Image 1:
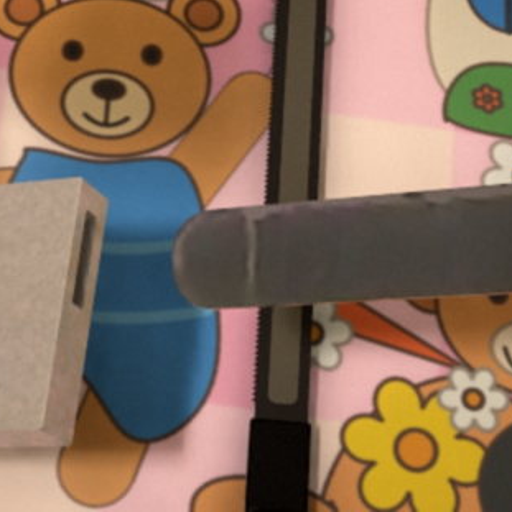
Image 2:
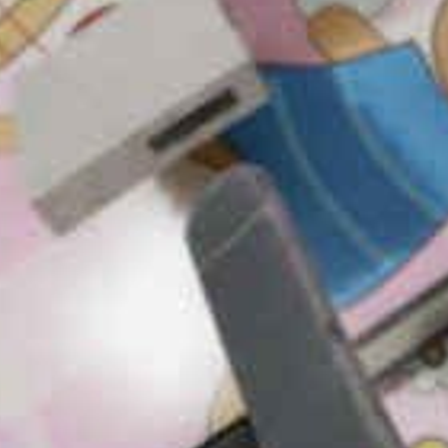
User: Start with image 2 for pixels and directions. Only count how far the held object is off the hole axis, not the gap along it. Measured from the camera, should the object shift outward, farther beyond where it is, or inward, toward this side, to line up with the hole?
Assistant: Inward

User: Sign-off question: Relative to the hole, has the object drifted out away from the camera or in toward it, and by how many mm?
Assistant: Out away from the camera, 3 mm

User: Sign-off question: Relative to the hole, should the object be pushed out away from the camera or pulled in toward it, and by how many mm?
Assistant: In toward the camera, 3 mm

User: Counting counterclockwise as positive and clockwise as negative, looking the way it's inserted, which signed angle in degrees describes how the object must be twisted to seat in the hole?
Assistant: -15°

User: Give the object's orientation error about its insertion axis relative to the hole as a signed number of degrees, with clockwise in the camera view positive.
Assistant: -15°
